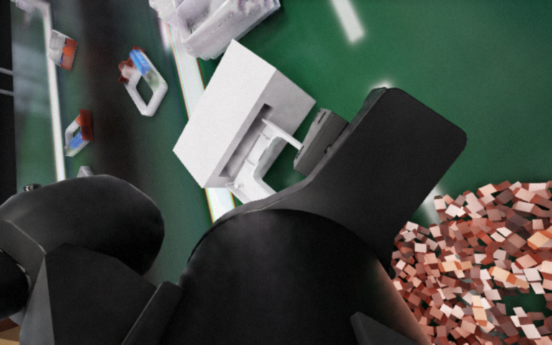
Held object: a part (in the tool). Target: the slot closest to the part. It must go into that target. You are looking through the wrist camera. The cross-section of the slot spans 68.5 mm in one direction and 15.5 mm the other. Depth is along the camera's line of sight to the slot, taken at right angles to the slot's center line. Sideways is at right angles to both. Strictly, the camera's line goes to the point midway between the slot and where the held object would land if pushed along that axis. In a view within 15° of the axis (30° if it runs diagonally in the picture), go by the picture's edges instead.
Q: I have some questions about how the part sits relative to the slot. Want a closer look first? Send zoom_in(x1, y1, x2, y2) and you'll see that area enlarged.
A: zoom_in(140, 50, 310, 220)
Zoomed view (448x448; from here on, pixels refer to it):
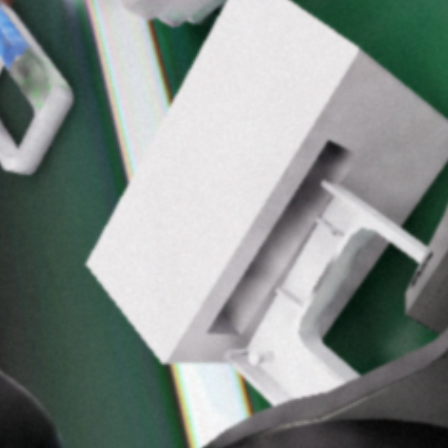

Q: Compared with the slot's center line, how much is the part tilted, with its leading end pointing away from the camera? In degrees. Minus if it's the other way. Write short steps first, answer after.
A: If it were straight, the part would be seen about 56° from end-on
It's seen about 60° from end-on
Its back end leans 60 - 56 = 4° away from the camera, so its leading end points towards the camera
Final answer: -4

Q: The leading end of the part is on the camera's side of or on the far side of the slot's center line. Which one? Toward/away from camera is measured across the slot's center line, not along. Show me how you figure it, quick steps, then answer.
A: Leading end at x=281, y=274, slot at x=280, y=245
Gap along the axis ≈ 2.5 mm
Pushed straight in, it lands at x=276, y=269
Its miss has a component of 13.6 px away from the camera
Scale that way ≈ 1.92 px/mm
Offset = 13.6 / 1.92 = 7.1 mm
Final answer: Far side

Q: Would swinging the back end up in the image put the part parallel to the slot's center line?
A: No

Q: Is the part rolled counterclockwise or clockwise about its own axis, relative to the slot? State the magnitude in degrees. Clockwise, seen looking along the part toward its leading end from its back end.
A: Counterclockwise, 1 degree

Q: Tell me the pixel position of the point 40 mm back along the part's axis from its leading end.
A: x=376, y=353

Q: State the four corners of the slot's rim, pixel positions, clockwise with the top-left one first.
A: x=328, y=139, x=358, y=155, x=240, y=335, x=205, y=333

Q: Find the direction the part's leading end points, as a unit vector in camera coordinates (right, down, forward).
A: [-0.72, -0.59, 0.37]

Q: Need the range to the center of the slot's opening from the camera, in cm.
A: 19.1 cm

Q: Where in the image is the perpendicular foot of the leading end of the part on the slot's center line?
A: x=285, y=250
